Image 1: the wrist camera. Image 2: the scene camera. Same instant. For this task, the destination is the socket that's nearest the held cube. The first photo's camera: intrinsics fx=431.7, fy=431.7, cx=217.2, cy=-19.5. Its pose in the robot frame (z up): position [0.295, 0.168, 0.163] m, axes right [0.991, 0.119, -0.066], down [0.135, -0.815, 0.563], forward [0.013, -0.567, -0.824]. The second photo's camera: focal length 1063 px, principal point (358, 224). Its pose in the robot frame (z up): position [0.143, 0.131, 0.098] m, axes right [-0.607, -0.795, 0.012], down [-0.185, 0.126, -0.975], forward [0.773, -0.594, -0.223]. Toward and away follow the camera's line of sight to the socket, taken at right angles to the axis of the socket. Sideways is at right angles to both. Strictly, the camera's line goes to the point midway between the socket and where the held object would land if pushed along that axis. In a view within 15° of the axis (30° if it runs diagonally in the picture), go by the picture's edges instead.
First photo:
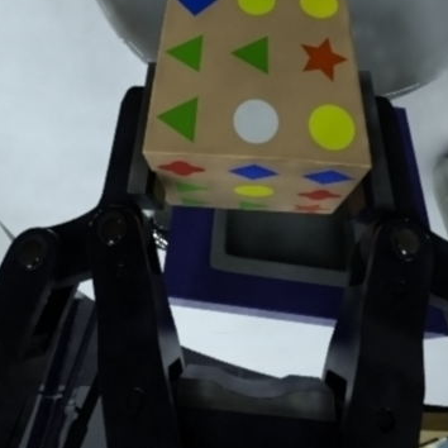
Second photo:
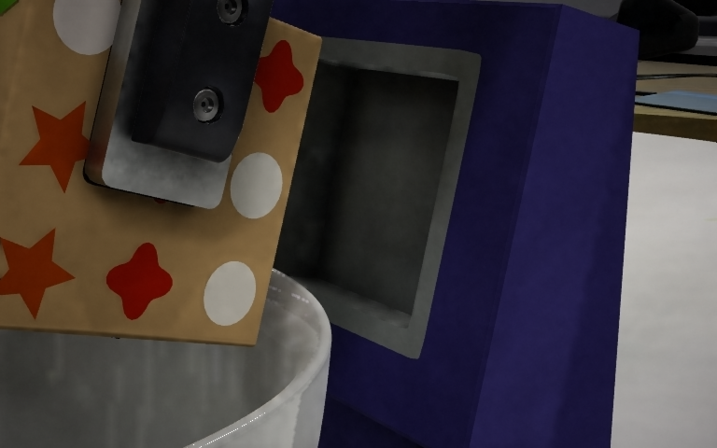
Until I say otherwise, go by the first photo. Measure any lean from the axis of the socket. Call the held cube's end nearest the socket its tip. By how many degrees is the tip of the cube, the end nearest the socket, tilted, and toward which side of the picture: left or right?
5° to the right

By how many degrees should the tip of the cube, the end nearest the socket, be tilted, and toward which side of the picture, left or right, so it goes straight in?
5° to the left

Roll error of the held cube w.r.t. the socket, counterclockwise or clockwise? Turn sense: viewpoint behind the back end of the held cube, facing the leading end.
Counterclockwise

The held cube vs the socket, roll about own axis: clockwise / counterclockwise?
Counterclockwise

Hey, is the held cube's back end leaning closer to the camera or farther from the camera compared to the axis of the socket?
Closer

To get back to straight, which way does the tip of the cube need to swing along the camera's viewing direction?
Toward the camera
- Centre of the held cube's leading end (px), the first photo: (251, 128)
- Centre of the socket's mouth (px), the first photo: (290, 191)
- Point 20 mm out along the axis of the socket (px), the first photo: (300, 177)
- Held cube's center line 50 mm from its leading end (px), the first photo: (253, 62)
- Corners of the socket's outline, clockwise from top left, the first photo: (233, 123), (344, 139), (358, 273), (223, 255)
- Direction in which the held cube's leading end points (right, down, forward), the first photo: [0.04, 0.63, 0.77]
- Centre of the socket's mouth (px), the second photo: (356, 183)
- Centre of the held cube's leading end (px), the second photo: (199, 173)
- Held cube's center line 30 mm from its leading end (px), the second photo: (59, 143)
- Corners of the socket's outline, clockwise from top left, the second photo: (311, 57), (461, 75), (409, 331), (269, 273)
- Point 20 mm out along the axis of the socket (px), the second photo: (289, 173)
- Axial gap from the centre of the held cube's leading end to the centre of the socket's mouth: 59.7 mm
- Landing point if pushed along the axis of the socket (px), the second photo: (432, 206)
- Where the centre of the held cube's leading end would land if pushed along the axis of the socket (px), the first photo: (230, 182)
